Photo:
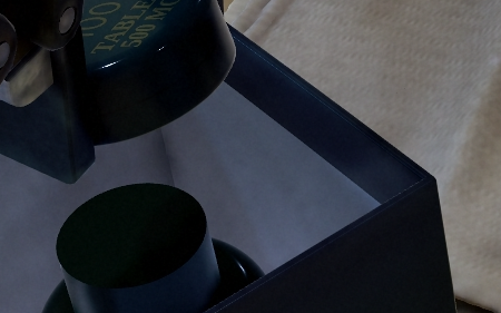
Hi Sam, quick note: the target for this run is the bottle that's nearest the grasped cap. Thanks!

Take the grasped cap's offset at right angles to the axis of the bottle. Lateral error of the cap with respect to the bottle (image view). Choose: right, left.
Right
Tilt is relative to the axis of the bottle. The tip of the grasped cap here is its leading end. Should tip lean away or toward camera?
away
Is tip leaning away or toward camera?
toward
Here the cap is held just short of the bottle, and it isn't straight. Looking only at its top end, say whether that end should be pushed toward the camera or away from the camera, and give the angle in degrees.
Toward the camera, 11°
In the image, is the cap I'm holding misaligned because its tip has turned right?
Yes
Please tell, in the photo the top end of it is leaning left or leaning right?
left
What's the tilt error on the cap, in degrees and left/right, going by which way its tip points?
10° right
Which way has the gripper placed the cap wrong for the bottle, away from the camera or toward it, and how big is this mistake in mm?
Away from the camera, 5.5 mm.
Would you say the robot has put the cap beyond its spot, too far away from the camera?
Yes
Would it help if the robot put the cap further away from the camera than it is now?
No
